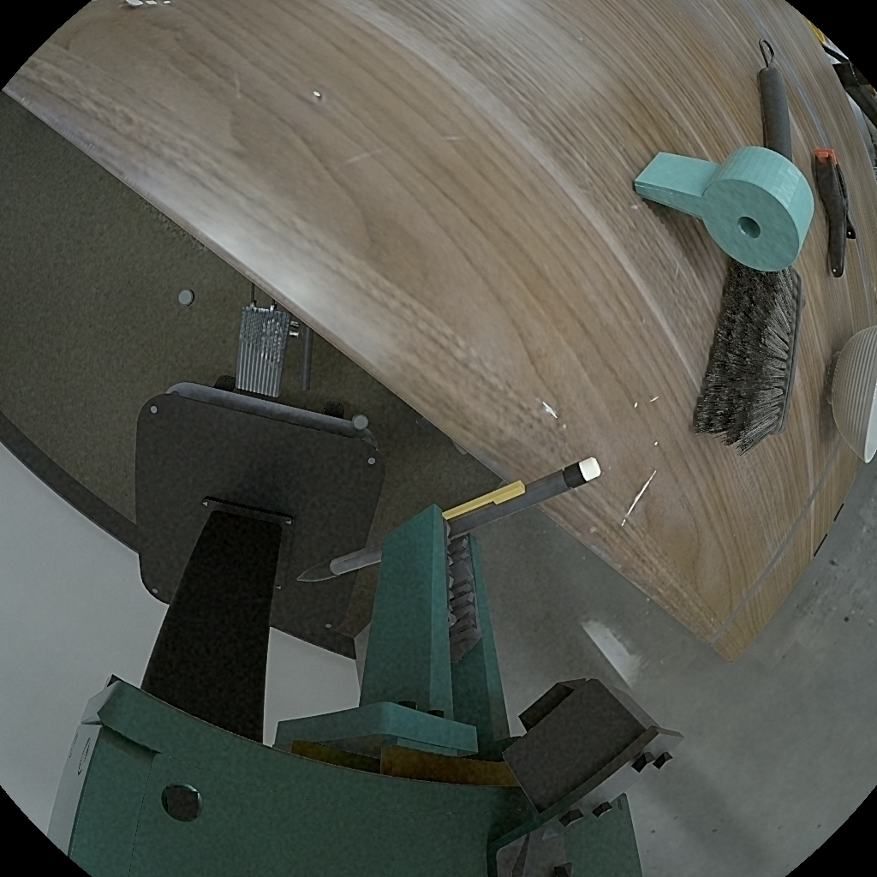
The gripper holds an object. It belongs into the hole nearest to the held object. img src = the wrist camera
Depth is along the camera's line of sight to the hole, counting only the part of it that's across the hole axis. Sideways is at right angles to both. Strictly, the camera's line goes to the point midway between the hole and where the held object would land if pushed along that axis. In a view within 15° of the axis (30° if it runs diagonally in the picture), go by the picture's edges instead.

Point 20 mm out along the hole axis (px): (733, 256)
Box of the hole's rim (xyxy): [737, 216, 760, 238]
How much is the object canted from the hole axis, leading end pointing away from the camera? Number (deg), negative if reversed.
-14.5
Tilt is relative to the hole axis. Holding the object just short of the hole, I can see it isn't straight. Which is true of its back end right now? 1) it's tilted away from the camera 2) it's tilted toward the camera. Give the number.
1
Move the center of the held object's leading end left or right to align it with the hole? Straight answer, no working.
Left
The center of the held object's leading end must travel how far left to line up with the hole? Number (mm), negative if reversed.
+1.9
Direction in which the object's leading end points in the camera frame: [0.79, -0.42, -0.44]
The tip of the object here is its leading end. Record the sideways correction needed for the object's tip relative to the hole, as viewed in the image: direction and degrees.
Left, 26.6°
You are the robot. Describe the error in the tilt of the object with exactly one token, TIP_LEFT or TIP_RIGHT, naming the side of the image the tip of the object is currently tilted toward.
TIP_RIGHT
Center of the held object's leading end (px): (597, 465)
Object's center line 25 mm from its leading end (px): (527, 495)
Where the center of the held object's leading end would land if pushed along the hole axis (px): (751, 233)
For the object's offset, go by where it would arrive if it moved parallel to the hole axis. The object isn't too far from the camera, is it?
Yes, it is.
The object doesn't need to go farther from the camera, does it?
No, it doesn't.
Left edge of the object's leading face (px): (593, 456)
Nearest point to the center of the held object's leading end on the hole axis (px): (593, 460)
